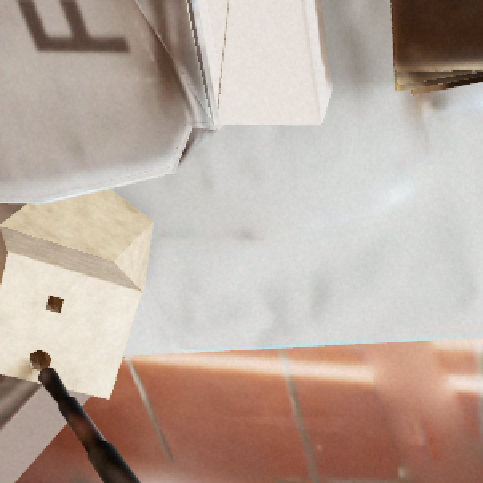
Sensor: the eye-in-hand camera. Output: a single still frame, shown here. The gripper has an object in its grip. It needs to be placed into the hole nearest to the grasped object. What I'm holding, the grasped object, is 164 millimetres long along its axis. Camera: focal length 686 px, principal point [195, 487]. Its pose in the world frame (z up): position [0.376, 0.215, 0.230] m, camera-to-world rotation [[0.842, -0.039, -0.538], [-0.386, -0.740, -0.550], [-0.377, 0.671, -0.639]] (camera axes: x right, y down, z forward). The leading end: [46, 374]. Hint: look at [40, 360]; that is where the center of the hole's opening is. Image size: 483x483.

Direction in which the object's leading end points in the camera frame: [-0.48, -0.59, 0.65]
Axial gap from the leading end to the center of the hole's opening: 10.6 mm
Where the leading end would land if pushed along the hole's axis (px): [43, 364]
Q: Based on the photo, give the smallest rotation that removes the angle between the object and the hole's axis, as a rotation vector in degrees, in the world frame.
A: [-12, -7, 10]
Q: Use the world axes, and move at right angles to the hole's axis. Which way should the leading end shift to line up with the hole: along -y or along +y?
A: +y
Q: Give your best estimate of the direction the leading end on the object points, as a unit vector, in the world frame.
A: [-0.73, 0.27, -0.63]
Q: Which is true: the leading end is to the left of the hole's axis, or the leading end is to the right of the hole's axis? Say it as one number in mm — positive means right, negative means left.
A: +0.8
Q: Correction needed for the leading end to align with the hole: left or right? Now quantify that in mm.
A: Left, 0.8 mm
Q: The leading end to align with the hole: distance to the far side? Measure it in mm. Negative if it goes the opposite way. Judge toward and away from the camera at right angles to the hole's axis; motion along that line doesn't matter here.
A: -1.7
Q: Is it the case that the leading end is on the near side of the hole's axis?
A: No
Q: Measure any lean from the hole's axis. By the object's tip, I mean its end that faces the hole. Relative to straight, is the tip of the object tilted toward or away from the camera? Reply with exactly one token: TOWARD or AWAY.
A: TOWARD
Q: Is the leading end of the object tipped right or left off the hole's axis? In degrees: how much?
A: Left, 9.9 deg
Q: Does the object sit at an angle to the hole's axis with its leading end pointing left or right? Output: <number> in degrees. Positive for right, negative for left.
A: -9.9
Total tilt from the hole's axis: 16.9 deg
